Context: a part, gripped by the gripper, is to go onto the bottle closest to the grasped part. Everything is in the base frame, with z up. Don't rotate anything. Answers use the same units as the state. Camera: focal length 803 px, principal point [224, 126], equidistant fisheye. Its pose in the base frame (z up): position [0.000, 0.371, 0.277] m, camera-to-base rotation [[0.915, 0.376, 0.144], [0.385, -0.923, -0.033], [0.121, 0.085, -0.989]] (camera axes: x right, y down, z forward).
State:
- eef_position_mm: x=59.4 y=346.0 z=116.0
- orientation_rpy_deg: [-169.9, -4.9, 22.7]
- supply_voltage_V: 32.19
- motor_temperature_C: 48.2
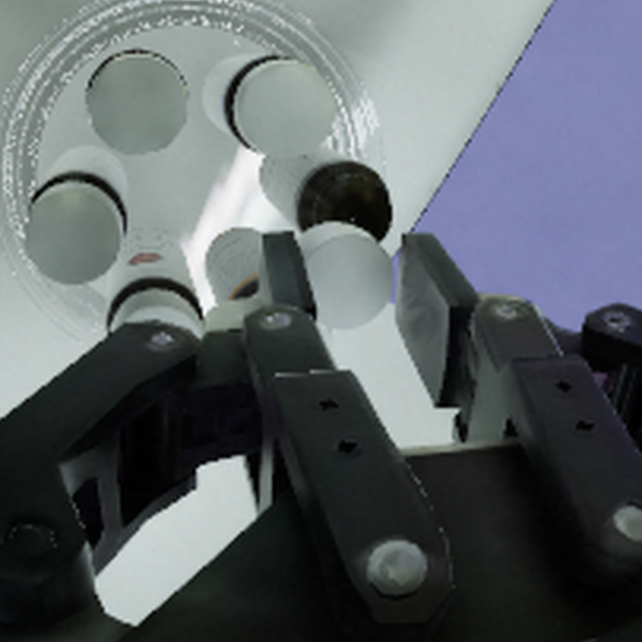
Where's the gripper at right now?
x=59.4 y=346.0 z=116.0

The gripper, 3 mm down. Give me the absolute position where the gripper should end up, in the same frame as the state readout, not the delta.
x=59.4 y=346.0 z=113.0

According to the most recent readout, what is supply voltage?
32.19 V
